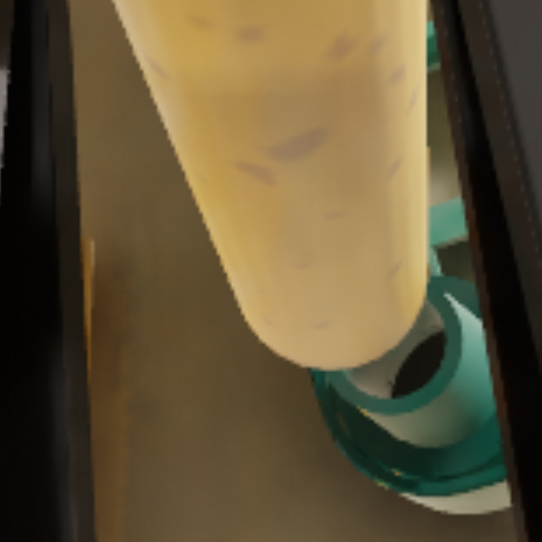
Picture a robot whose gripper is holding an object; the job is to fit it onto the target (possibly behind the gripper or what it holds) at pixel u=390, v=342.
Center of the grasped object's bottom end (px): (330, 274)
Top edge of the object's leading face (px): (328, 180)
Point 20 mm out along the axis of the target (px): (346, 308)
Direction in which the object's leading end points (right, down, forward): [0.13, 0.25, 0.96]
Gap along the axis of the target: 15.1 mm
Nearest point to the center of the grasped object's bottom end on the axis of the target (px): (357, 317)
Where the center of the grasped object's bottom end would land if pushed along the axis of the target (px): (364, 301)
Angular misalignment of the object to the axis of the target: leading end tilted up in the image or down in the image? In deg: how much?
1° up
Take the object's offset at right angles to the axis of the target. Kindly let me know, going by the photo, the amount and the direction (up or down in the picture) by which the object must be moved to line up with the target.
Down, 4.6 mm
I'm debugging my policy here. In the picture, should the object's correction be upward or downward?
Downward
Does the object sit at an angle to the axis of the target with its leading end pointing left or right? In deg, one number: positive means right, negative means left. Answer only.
-12
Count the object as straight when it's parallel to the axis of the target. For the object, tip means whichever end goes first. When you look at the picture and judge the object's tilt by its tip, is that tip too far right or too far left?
The tip is too far left.
